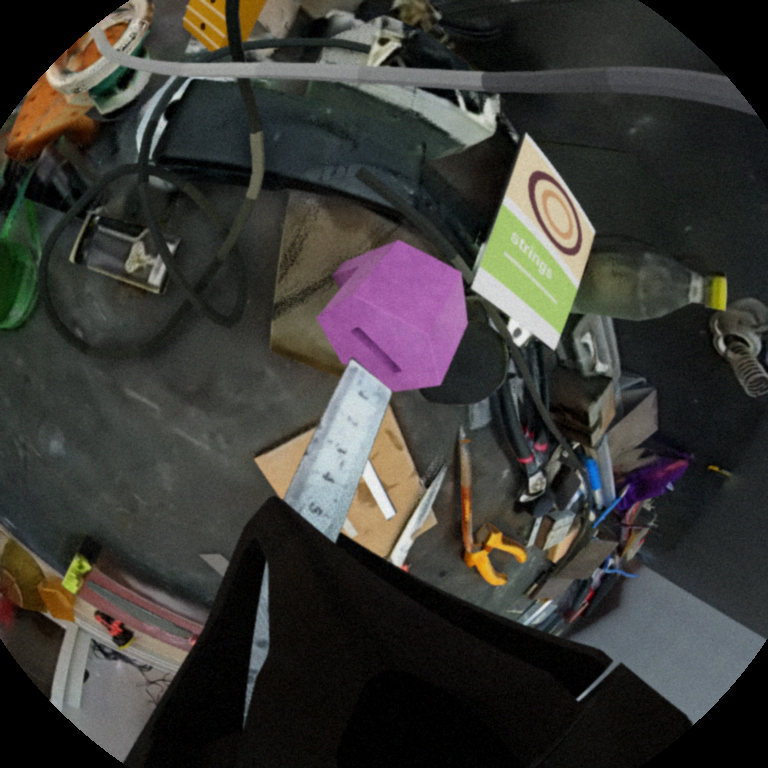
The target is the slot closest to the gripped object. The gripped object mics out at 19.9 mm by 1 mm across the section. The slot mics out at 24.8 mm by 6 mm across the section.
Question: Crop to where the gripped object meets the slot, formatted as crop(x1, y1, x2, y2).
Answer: crop(210, 300, 480, 570)
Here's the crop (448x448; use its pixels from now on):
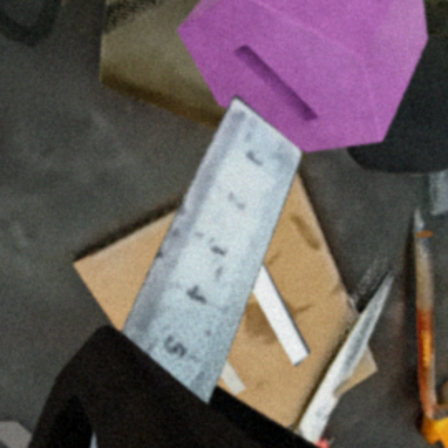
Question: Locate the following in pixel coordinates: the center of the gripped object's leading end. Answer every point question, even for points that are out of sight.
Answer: [270, 122]
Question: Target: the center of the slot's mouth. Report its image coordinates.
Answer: [277, 85]
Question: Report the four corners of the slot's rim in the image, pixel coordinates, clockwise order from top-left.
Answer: [232, 51], [246, 44], [320, 118], [304, 121]
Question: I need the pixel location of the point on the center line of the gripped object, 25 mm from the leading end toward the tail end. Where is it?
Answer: [228, 221]
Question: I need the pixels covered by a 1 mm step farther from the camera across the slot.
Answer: 2.3
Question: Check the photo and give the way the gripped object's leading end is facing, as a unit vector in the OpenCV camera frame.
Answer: [0.29, -0.74, 0.60]
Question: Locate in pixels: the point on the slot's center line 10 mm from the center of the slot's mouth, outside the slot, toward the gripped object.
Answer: [256, 118]
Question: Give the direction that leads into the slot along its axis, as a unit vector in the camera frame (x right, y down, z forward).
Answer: [0.44, -0.78, 0.45]
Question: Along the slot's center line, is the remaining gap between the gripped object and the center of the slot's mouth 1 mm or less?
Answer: No
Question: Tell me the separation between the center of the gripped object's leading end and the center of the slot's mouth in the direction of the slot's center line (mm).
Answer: 11
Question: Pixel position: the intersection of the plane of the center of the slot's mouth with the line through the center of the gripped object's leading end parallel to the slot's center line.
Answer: [293, 84]
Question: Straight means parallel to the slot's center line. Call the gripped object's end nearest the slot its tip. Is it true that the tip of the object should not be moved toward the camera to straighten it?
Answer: No
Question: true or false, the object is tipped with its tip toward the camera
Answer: false
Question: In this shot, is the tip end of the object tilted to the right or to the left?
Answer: It's tilted to the left.
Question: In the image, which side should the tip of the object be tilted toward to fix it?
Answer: Right
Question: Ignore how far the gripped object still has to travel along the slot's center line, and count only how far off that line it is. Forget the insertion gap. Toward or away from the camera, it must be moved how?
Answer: Away from the camera
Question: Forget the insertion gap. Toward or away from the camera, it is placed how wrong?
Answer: Too much toward the camera
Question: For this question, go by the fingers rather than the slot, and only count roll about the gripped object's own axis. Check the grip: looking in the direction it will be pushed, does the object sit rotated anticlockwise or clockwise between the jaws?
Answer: It sits rotated anticlockwise between the jaws.
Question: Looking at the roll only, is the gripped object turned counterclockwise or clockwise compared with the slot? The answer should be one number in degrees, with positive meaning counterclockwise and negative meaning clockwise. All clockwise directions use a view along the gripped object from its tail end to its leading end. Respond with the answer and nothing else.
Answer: 6
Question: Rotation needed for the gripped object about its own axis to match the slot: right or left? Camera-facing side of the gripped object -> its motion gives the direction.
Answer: Right
